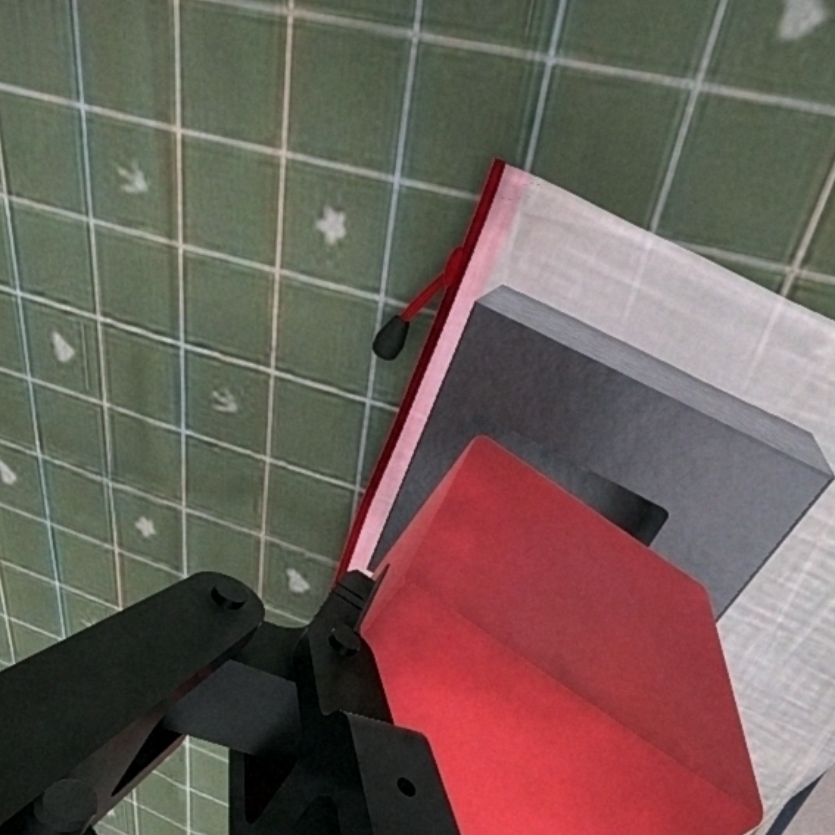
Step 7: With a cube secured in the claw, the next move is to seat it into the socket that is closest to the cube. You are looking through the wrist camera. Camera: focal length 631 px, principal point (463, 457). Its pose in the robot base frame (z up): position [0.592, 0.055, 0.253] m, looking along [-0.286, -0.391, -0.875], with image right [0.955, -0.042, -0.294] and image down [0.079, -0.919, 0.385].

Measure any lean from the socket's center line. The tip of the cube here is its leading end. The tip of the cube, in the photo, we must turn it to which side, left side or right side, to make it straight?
right

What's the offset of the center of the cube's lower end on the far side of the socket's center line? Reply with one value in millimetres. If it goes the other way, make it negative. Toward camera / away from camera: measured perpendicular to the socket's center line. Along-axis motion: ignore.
-23

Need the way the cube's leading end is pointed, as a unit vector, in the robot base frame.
[-0.10, 0.01, -1.00]

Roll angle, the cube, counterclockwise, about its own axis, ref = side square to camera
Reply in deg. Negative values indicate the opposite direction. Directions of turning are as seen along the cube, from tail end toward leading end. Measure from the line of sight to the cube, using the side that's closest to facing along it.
-25

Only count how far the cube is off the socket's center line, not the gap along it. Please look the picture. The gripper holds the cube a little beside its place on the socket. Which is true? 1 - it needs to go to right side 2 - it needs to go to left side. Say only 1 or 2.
2

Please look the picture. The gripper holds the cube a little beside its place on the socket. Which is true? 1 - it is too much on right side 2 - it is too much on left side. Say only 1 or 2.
1

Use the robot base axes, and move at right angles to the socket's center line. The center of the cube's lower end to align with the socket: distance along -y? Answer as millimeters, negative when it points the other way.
21

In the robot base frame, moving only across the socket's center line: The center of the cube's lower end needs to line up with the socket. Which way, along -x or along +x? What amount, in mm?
11 mm -x

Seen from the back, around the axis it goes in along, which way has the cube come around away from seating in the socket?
Clockwise

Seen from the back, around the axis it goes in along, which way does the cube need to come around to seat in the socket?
Counterclockwise

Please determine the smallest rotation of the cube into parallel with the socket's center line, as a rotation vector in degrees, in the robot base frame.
[0, -6, 0]
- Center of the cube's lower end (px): (517, 595)
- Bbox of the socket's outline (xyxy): [407, 411, 672, 654]
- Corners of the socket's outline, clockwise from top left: (474, 411), (672, 512), (575, 654), (407, 563)
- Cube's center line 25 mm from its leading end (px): (504, 656)
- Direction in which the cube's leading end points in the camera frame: [0.20, -0.40, 0.90]
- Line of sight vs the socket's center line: 33°
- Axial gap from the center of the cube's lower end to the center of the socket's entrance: 64 mm
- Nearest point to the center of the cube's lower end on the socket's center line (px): (483, 648)
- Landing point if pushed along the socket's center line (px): (556, 494)
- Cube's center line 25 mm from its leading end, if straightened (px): (495, 654)
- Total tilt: 6°
